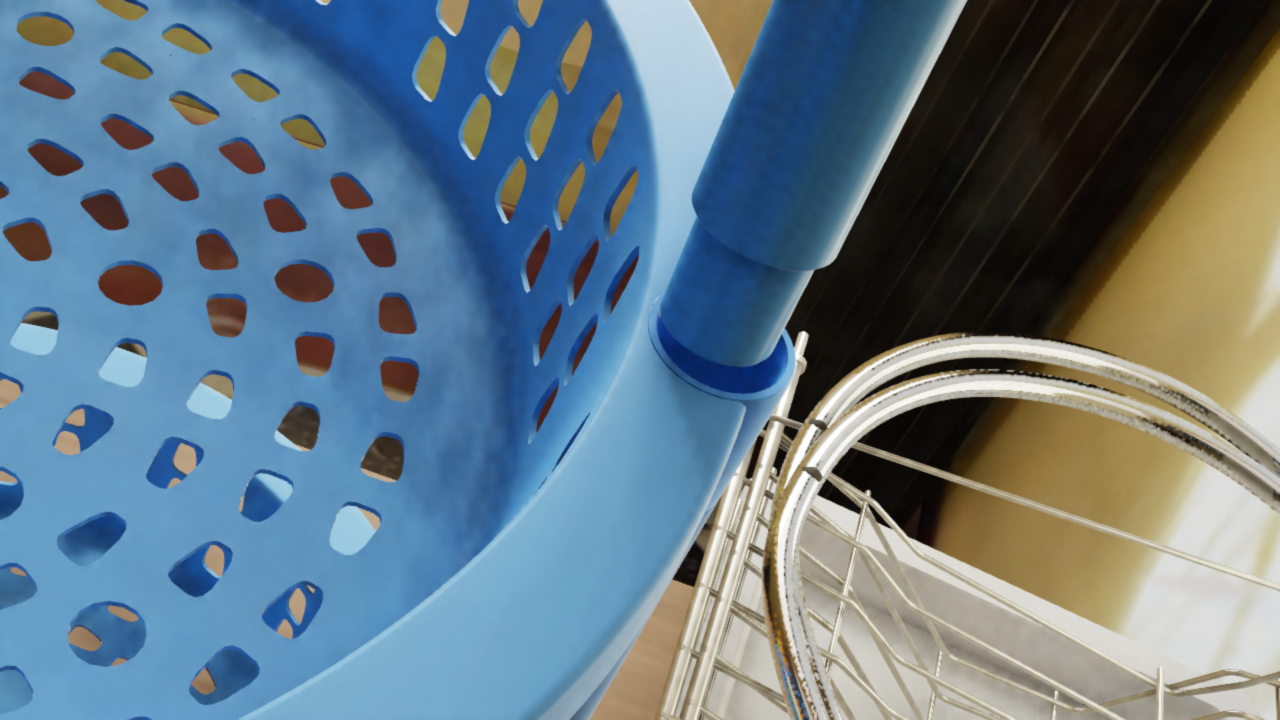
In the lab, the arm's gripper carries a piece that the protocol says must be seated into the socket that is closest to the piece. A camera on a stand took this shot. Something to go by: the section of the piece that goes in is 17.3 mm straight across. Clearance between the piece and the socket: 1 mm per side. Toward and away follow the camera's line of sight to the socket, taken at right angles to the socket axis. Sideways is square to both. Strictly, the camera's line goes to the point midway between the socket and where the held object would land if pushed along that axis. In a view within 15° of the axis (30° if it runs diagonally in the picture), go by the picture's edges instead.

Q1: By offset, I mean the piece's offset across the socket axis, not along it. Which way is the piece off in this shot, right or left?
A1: It's off to the left.
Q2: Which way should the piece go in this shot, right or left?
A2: It should go right.
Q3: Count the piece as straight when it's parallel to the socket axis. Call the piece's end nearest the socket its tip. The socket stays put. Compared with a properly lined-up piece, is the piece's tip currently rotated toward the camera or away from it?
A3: The tip is rotated 10° toward the camera.
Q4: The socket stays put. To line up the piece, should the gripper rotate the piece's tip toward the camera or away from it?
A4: Rotate the tip 10° away from the camera.
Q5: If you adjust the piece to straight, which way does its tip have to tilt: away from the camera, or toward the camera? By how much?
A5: Away from the camera, 10 degrees
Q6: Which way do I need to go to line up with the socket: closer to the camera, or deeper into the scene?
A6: Deeper into the scene.
